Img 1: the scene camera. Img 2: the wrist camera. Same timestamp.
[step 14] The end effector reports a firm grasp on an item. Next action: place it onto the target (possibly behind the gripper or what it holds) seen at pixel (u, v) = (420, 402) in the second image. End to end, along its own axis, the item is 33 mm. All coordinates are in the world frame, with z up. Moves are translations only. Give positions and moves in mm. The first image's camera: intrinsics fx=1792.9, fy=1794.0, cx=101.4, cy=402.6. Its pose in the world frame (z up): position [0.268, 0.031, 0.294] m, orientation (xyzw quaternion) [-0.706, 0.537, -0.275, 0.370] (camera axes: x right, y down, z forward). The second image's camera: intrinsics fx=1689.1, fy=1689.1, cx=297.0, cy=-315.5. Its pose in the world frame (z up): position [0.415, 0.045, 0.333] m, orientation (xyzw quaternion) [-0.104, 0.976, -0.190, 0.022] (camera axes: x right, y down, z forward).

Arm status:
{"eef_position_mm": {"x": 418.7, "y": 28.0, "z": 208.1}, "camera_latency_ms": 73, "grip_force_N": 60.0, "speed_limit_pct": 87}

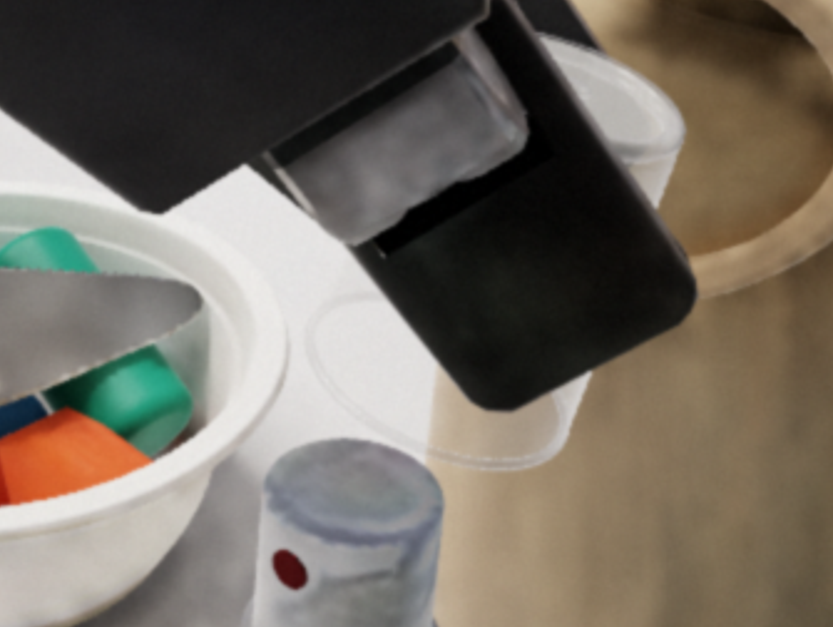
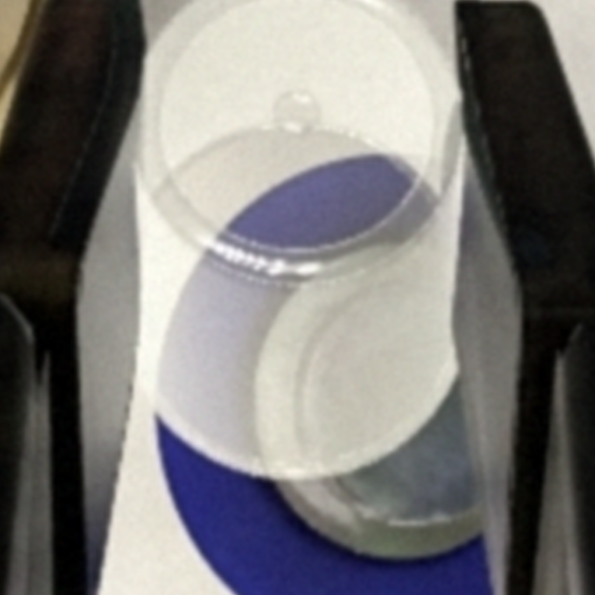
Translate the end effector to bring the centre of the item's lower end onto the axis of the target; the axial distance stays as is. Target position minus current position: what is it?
{"x": -11.4, "y": 5.9, "z": 0.0}
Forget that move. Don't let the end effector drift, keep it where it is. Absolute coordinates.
{"x": 418.7, "y": 28.0, "z": 208.1}
